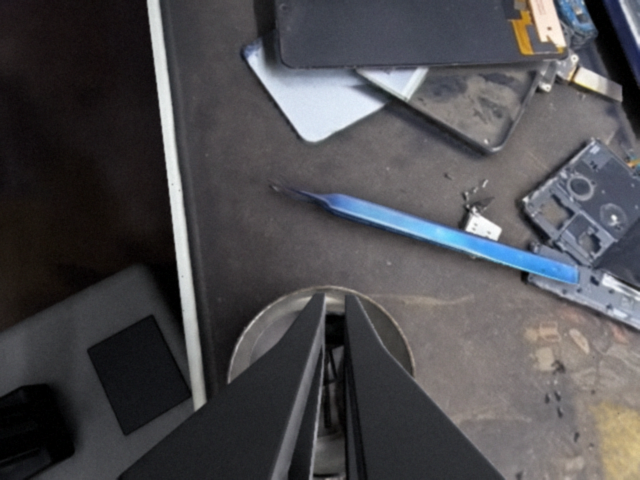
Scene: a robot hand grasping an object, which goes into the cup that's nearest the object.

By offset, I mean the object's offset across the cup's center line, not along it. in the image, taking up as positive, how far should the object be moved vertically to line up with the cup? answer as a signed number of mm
-15.3 mm

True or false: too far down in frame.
False

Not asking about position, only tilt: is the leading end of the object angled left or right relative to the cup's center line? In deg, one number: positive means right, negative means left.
5.2

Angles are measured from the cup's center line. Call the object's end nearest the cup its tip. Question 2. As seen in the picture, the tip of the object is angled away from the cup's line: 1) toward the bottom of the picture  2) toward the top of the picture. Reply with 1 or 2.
2

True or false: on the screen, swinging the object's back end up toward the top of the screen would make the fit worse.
False
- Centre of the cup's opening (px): (323, 377)
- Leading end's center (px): (334, 325)

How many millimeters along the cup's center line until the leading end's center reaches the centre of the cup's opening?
Hard to tell from nearly end-on: roughly 0 to 4 mm. A look from the side would help.
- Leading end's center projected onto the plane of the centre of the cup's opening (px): (334, 325)
